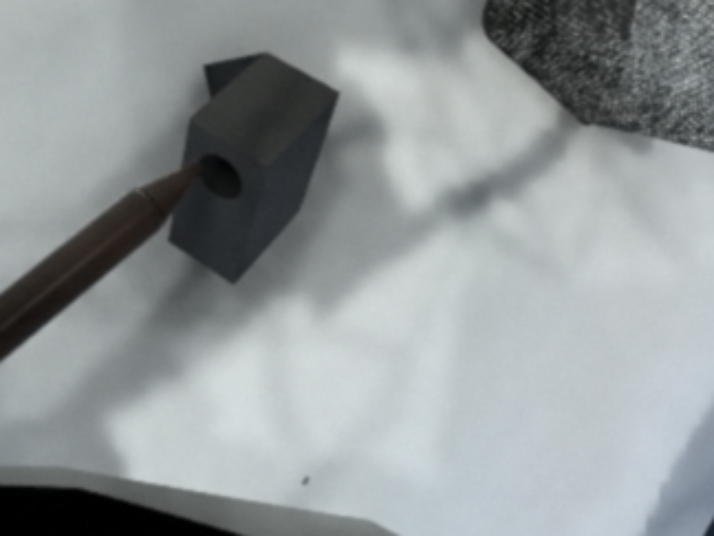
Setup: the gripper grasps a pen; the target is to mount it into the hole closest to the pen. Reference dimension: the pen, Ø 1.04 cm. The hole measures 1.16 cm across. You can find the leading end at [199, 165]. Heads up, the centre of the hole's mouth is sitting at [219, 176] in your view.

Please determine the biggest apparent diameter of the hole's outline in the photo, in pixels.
54 px
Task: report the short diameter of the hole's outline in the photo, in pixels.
34 px
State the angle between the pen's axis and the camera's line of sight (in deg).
59 degrees
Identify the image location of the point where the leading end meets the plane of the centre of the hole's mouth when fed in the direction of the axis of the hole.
[212, 153]
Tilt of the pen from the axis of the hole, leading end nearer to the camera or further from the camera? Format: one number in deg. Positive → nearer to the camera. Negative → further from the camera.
9
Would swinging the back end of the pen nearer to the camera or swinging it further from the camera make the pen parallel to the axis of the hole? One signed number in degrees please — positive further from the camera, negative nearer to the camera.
-9
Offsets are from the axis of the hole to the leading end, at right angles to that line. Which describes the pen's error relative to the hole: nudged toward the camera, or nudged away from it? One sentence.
It's nudged toward the camera.
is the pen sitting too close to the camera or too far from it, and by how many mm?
too close to the camera, 4 mm
